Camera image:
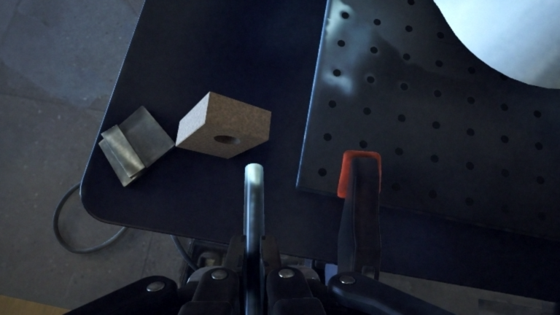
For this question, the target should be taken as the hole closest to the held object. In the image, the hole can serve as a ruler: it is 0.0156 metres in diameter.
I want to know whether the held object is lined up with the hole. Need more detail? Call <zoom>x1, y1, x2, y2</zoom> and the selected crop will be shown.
<zoom>160, 110, 320, 270</zoom>
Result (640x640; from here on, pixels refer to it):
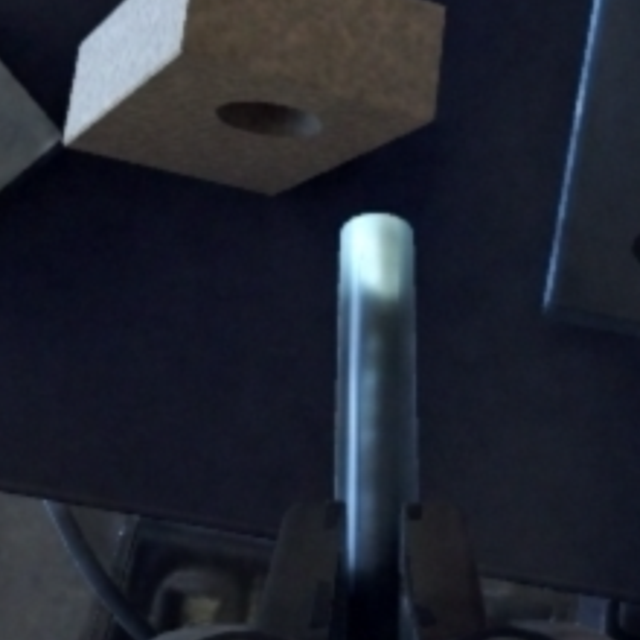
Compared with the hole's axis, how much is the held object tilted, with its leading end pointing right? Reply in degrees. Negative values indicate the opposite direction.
-4
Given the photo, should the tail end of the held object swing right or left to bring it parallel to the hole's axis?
Left
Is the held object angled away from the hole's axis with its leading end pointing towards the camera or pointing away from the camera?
Away
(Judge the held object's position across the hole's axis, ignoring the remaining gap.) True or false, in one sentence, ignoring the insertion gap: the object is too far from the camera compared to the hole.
False, it is not too far from the camera.
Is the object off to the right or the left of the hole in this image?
The right
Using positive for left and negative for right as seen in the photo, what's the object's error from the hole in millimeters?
-17 mm
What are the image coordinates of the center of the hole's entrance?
(269, 119)
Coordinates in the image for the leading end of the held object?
(376, 232)
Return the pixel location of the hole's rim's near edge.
(268, 102)
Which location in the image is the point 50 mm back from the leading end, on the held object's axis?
(375, 590)
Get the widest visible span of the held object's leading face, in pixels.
73 px
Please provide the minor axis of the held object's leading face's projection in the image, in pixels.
41 px
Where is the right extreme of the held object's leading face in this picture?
(412, 234)
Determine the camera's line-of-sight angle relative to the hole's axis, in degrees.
72°
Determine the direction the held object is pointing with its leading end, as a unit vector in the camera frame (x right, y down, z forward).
[-0.04, -0.80, 0.59]
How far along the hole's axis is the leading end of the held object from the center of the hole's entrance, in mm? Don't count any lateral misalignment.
17 mm
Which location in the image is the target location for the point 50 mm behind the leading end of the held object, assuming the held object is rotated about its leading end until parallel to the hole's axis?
(334, 613)
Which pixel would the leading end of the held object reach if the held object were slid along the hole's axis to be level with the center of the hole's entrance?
(390, 115)
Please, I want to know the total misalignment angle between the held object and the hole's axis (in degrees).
22°
